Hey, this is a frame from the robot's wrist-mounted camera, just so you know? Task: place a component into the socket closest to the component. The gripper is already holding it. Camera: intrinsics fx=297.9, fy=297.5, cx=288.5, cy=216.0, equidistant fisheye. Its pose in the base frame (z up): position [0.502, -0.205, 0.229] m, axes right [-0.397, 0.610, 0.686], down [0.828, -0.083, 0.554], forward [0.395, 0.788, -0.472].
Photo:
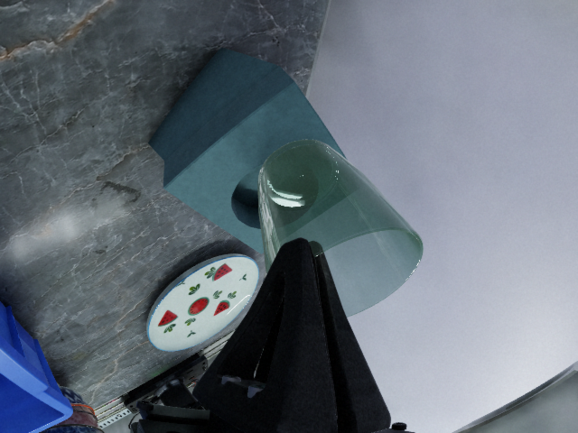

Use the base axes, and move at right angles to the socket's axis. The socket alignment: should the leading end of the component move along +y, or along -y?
+y
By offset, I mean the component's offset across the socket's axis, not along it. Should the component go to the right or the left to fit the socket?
It should go to the left.
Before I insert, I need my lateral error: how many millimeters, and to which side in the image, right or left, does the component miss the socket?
22 mm, right
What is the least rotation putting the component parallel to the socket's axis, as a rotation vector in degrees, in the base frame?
[-1, 0, 0]
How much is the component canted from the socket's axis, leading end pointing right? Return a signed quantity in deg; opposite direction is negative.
+1.0
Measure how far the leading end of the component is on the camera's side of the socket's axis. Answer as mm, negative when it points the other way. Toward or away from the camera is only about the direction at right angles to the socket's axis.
+21
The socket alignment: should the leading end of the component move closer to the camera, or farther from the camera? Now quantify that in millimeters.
Farther, 21 mm
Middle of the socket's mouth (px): [276, 197]
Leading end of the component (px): [299, 175]
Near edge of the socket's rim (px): [259, 165]
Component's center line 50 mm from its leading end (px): [324, 225]
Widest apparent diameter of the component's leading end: 84 px
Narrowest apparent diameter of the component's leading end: 63 px
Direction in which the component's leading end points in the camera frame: [-0.27, -0.69, 0.67]
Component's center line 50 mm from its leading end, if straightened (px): [326, 225]
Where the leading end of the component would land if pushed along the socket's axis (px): [294, 166]
